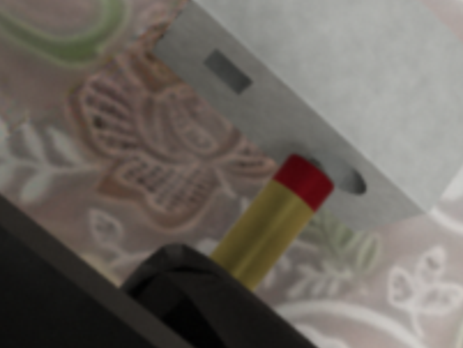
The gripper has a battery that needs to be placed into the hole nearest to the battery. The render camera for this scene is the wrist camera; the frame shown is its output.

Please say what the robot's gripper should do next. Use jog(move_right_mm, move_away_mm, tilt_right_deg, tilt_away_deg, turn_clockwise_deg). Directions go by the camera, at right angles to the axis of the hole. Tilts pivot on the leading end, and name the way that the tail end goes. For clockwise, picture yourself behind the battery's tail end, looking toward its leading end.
jog(3.8, 4.8, 1, -12, 0)
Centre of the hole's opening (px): (337, 172)
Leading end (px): (318, 163)
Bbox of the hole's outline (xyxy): [310, 149, 366, 194]
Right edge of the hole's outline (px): (364, 192)
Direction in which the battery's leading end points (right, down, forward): [0.62, -0.78, 0.11]
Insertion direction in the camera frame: [0.58, -0.76, 0.30]
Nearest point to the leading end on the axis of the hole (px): (328, 184)
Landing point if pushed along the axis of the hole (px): (327, 151)
